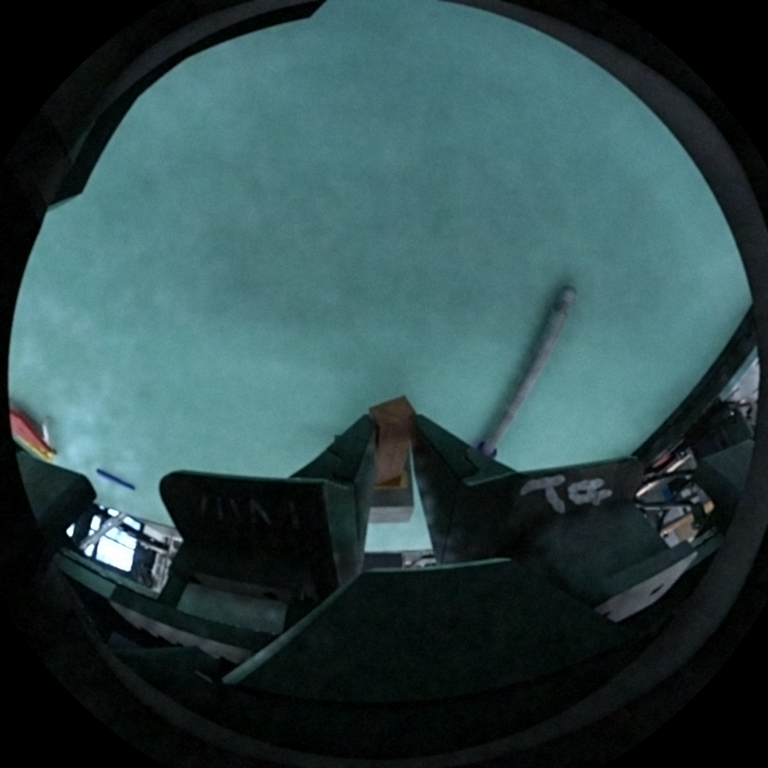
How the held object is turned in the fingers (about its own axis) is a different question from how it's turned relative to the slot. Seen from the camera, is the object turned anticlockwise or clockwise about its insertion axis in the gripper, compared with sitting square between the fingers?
Anticlockwise

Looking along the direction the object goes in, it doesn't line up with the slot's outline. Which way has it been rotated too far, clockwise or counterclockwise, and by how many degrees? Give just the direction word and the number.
counterclockwise 24

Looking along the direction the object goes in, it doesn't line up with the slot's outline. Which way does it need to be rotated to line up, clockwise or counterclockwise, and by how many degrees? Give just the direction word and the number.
clockwise 24

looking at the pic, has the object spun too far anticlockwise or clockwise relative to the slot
anticlockwise
